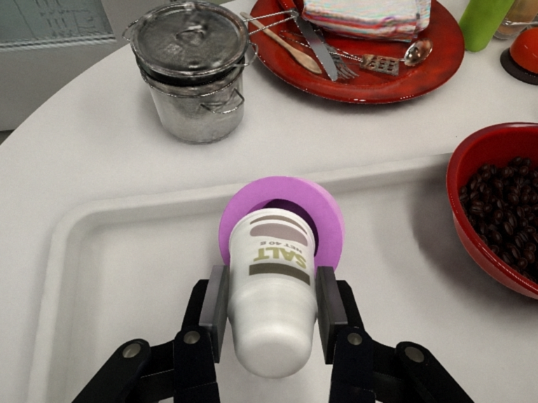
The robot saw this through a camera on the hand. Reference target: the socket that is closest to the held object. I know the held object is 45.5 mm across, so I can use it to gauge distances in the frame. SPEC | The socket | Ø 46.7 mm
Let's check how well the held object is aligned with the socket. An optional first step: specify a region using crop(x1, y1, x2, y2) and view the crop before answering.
crop(150, 113, 440, 403)
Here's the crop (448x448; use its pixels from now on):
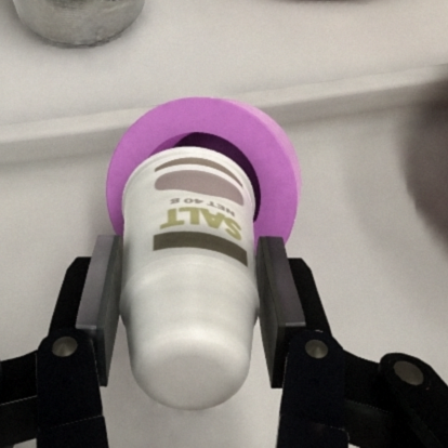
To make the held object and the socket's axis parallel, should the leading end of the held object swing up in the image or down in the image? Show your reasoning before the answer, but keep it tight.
Leading end at [188, 203]
50 mm back along its center line: [189, 311]
If it were straight, that would be at [142, 237]
The difference has a component of 77.2 px down in the image
At about 3.76 px/mm, that's 77.2 / 3.76 = 20.5 mm
Its rear end leans asin(20.5 / 50) = 24° that way, so its leading end points up in the image
Answer: Down
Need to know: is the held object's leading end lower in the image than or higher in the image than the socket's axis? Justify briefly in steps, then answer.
Leading end at [188, 203], socket at [197, 195]
Gap along the axis ≈ 13.1 mm
Pushed straight in, it lands at [196, 197]
Its miss has a component of 2.3 px down in the image
Scale that way ≈ 2.69 px/mm
Offset = 2.3 / 2.69 = 0.9 mm
Answer: Lower
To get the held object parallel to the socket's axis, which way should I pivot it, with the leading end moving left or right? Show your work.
Leading end at [188, 203]
50 mm back along its center line: [189, 311]
If it were straight, that would be at [142, 237]
The difference has a component of 40.9 px right
At about 3.69 px/mm, that's 40.9 / 3.69 = 11.1 mm
Its rear end leans asin(11.1 / 50) = 13° that way, so its leading end points left
Answer: Right
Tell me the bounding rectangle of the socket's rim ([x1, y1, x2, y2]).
[137, 132, 260, 257]
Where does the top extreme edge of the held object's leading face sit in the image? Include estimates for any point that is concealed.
[188, 145]
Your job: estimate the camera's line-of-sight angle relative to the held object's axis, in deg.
35 degrees
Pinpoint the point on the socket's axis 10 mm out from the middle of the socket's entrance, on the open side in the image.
[190, 199]
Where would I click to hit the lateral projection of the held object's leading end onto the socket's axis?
[188, 201]
